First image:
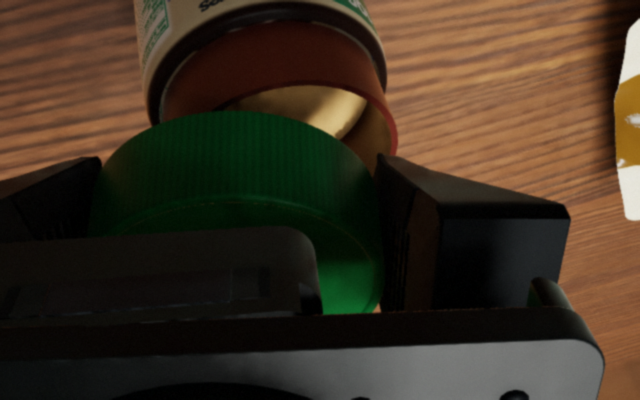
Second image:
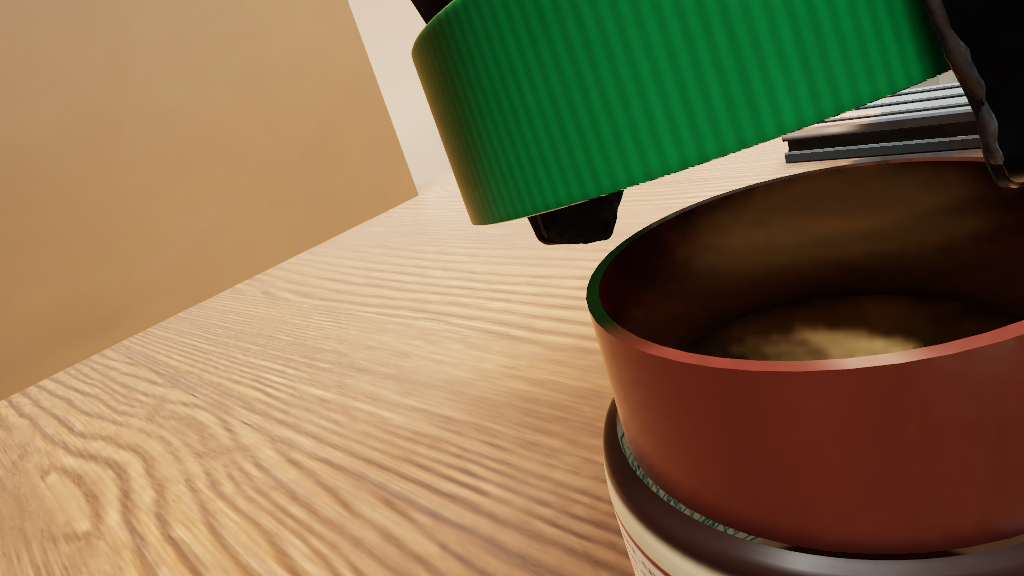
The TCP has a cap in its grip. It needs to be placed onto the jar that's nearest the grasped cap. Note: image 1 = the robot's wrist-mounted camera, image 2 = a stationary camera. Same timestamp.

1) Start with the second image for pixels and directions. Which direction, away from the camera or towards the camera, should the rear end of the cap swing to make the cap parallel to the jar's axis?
Towards
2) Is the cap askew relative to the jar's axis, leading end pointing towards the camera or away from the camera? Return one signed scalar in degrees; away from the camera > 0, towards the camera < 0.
-8
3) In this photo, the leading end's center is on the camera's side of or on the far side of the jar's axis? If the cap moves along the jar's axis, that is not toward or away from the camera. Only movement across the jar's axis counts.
Far side
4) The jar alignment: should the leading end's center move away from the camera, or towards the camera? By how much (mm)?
Towards, 10.1 mm
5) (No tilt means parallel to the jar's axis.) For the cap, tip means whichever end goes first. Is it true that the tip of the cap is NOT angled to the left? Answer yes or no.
yes
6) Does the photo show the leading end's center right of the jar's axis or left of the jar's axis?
Left
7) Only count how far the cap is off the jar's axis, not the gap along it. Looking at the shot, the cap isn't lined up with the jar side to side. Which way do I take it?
Right
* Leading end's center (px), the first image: (237, 212)
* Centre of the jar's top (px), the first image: (287, 164)
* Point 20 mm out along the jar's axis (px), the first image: (303, 227)
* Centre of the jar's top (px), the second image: (822, 239)
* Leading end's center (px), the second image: (708, 134)
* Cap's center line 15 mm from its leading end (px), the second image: (674, 23)
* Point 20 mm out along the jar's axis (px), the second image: (798, 74)
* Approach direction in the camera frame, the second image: [0.29, 0.89, 0.34]
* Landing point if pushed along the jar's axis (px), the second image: (727, 228)
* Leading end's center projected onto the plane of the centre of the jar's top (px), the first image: (229, 169)
